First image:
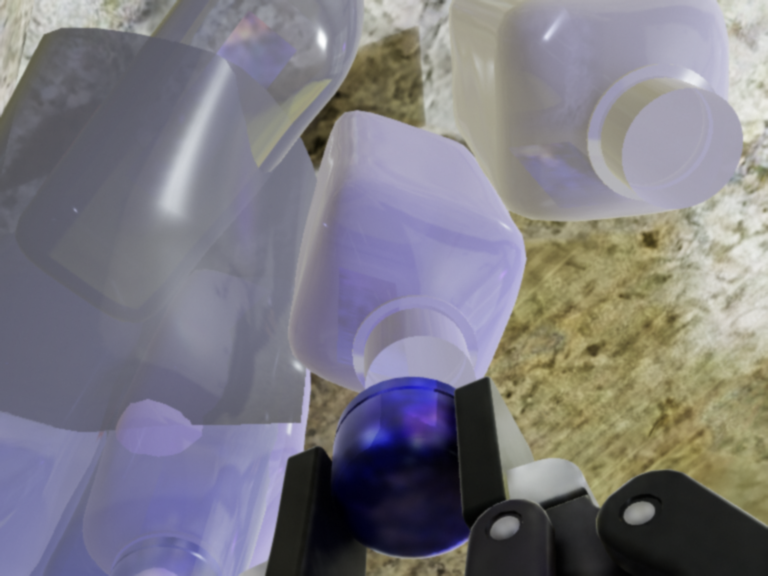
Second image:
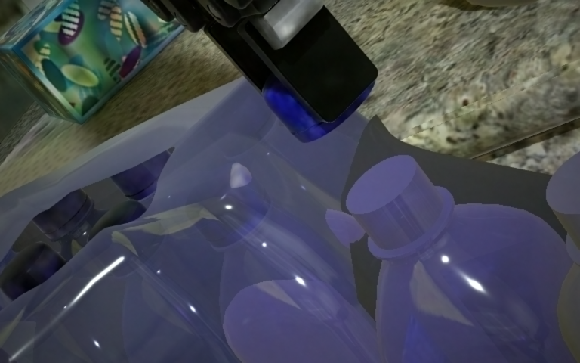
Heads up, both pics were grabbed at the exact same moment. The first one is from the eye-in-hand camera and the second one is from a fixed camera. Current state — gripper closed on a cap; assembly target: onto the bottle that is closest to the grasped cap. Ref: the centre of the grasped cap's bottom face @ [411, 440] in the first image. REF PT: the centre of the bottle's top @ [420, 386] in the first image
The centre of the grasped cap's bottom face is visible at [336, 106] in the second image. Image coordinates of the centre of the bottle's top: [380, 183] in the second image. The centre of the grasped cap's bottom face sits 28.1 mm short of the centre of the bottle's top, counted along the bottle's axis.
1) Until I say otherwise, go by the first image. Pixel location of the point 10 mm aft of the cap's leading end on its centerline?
[411, 472]
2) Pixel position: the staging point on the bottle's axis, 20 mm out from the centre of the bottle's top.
[427, 431]
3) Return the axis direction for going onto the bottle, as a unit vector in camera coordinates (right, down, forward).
[-0.03, -0.37, 0.93]
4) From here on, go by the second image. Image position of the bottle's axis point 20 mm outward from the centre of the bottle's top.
[344, 137]
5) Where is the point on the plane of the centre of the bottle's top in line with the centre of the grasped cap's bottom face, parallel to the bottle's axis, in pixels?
[386, 173]
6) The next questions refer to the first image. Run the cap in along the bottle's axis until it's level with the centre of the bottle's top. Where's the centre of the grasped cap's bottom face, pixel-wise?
[403, 376]
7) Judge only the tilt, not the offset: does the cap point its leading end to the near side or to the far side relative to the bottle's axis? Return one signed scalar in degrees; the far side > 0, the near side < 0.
-4.5
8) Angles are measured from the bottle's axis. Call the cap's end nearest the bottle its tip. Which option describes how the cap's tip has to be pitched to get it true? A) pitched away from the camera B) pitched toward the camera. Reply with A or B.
A
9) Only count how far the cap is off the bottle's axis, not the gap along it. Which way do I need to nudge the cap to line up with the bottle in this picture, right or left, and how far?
Right, 3.6 mm
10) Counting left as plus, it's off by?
3.6 mm
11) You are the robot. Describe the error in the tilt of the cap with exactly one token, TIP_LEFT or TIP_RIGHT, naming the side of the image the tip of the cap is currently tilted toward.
TIP_RIGHT
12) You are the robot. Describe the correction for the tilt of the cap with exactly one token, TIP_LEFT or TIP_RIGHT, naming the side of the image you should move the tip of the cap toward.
TIP_LEFT
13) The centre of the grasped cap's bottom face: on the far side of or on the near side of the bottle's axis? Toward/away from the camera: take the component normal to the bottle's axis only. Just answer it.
Near side
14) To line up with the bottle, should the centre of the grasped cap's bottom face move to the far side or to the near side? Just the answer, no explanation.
Far side
